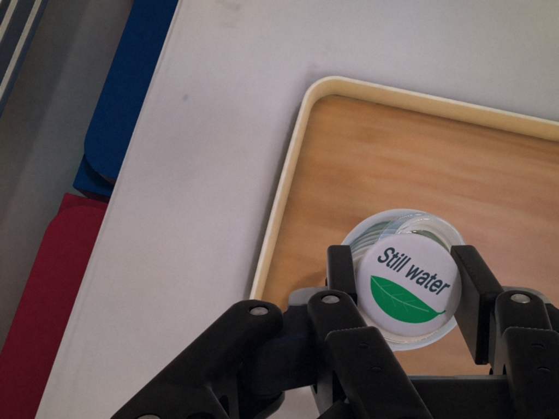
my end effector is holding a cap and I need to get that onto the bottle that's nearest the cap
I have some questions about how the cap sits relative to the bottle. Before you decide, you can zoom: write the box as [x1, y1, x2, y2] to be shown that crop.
[269, 129, 559, 419]
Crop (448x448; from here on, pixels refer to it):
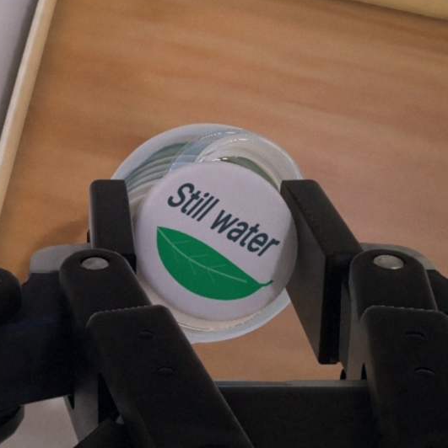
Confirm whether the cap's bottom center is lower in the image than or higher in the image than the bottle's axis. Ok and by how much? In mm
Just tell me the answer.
Lower, 14.4 mm
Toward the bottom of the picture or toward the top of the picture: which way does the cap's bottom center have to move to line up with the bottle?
Up
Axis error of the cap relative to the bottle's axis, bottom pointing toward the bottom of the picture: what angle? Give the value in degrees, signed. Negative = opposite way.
3
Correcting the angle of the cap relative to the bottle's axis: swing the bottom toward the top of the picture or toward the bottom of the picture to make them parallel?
Up
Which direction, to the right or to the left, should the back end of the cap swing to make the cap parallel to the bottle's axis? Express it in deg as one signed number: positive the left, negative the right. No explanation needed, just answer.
0
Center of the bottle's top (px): (245, 189)
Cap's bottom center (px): (205, 250)
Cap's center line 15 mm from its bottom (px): (215, 238)
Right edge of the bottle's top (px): (304, 189)
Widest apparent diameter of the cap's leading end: 161 px
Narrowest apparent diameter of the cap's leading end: 153 px
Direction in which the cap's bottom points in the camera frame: [0.05, 0.28, 0.96]
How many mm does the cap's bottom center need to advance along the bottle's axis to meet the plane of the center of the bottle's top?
Hard to tell from nearly end-on: probably 0 to 14 mm. A look from the side would settle it.
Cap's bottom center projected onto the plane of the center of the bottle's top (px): (199, 255)
